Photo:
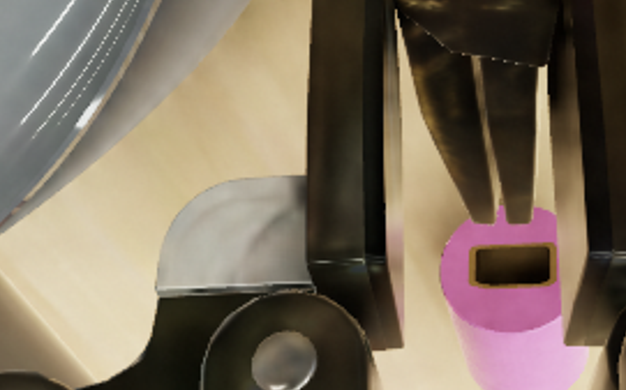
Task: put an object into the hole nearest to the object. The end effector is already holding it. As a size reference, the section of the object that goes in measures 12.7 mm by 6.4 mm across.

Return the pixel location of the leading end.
(501, 209)
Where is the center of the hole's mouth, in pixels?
(512, 265)
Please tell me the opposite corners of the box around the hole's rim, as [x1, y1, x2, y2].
[474, 245, 550, 285]
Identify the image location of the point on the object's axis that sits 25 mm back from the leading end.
(488, 131)
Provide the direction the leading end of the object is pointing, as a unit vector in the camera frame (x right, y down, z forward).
[0.11, 0.42, 0.90]
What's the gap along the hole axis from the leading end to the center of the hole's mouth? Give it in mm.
32.5 mm
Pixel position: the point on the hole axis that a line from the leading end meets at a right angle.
(496, 171)
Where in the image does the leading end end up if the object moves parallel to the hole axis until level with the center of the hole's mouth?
(517, 300)
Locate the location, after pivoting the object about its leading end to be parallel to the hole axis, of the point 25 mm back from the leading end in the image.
(485, 112)
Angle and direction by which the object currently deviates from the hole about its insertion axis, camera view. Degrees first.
7° clockwise
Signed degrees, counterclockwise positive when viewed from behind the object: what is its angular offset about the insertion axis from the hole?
-7
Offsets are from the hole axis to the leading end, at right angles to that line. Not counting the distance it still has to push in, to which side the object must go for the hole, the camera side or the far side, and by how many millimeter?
To the far side, 7.4 mm.
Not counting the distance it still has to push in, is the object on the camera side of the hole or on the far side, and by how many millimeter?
On the camera side, 7.4 mm.
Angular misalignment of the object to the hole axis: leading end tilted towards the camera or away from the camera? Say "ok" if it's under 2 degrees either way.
away
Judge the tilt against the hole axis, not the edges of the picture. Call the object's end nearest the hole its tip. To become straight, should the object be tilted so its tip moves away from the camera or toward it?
It should be tilted so its tip moves toward the camera.
